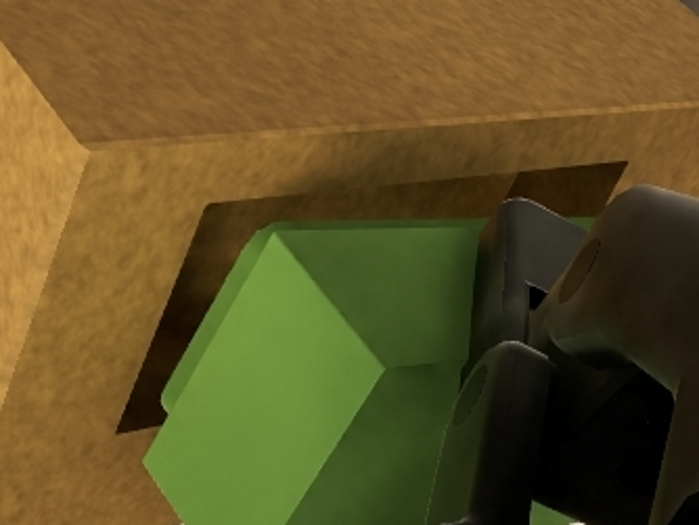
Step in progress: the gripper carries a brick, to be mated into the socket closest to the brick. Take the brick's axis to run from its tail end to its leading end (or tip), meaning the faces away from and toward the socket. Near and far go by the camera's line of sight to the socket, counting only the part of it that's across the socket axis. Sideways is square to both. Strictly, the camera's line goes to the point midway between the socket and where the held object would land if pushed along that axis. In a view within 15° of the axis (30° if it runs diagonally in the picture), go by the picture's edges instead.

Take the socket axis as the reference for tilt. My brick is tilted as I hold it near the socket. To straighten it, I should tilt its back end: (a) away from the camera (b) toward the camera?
b
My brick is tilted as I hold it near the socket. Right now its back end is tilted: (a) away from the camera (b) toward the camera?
a
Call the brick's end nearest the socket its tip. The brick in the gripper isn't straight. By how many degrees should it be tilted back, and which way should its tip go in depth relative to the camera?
2°, tip away from the camera
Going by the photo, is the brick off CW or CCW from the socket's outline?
It's off 7° CW.
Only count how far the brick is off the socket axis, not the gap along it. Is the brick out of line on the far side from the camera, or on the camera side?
On the camera side, 2 mm.
